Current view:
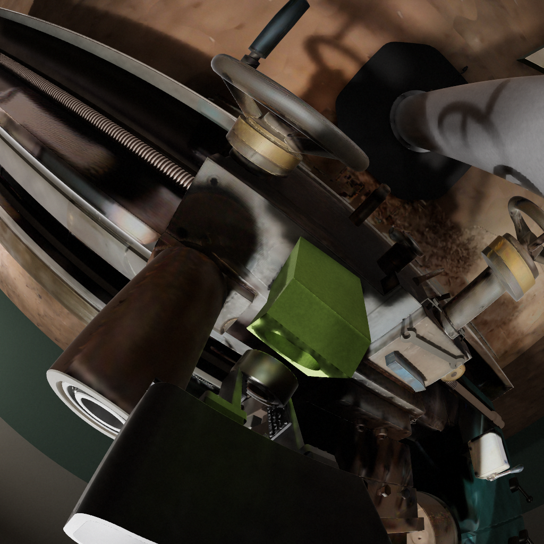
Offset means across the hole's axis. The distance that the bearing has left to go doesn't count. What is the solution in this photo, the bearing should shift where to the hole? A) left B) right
B
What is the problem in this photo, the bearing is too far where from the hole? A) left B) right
A
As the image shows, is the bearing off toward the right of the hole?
No
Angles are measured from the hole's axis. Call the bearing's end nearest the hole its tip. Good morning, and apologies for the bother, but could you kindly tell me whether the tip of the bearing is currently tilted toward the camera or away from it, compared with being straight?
Away
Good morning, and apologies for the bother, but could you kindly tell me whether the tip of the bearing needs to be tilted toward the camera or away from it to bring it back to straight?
Toward
